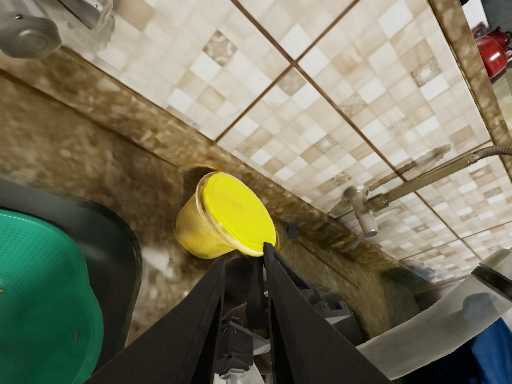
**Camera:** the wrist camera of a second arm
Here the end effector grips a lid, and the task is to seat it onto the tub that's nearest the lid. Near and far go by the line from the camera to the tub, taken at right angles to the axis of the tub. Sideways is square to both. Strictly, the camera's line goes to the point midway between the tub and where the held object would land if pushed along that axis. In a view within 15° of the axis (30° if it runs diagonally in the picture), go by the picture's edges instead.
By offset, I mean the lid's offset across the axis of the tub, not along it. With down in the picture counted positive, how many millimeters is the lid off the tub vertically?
11.2 mm

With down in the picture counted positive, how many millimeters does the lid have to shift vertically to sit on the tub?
-11.2 mm

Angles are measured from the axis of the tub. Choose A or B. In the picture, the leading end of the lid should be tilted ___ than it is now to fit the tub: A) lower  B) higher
B

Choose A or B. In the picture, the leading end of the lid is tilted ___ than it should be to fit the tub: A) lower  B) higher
A

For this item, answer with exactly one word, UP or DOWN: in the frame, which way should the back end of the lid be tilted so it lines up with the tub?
DOWN

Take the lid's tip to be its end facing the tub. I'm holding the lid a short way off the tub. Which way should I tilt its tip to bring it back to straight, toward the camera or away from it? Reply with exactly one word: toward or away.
away

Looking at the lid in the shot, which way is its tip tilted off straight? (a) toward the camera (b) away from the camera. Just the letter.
a

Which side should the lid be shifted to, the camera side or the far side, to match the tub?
The far side, 15.2 mm.

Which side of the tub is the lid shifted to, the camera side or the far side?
The camera side, 15.2 mm.
